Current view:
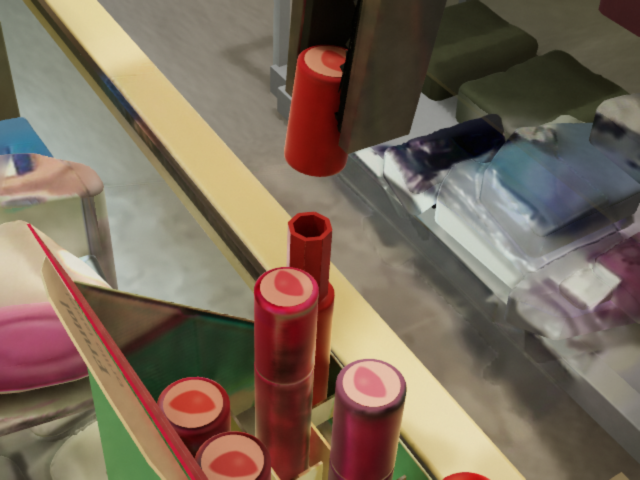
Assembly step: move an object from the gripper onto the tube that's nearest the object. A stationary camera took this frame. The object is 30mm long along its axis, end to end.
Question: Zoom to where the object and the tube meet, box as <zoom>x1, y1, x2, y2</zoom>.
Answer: <zoom>200, 0, 470, 270</zoom>
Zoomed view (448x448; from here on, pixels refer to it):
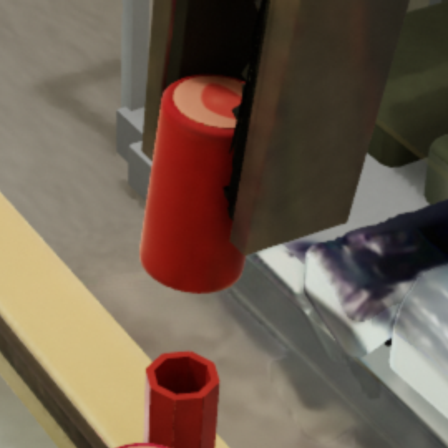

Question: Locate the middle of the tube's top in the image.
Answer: [182, 375]

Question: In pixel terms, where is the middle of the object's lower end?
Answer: [191, 261]

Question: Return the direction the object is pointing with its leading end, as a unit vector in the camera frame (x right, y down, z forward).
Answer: [-0.14, 0.73, 0.67]

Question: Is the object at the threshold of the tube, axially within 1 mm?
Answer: no

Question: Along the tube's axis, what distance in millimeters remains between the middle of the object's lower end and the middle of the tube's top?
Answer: 25.0 mm

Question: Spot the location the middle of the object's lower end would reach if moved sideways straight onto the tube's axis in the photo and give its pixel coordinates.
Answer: [188, 260]

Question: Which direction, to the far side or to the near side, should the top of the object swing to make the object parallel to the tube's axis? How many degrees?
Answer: 0.4° to the near side

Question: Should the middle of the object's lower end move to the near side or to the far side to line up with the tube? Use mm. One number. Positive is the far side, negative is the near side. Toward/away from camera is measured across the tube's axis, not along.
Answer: 0.4

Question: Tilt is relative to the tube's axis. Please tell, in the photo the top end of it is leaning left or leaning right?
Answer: right

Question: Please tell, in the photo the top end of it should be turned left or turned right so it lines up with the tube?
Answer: left

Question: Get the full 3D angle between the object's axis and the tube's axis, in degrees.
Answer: 5.8
